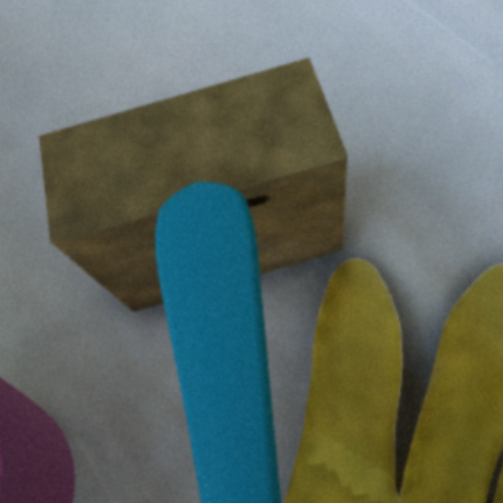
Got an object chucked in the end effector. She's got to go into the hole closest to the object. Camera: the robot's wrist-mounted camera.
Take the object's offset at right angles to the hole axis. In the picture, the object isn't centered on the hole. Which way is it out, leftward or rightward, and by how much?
Leftward, 6.0 mm
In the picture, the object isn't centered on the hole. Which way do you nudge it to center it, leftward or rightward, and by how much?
Rightward, 6.0 mm
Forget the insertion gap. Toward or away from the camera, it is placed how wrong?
Too much toward the camera
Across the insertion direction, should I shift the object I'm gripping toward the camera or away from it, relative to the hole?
I should shift it away from the camera.
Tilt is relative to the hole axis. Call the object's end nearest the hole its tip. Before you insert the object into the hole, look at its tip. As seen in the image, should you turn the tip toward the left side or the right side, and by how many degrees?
The left side, 4 degrees
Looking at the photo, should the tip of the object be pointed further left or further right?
It should be pointed further left.
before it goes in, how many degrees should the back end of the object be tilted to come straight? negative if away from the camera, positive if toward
-14°
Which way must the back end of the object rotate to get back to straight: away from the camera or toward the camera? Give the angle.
Away from the camera, 14°
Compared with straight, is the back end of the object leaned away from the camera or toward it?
Toward the camera
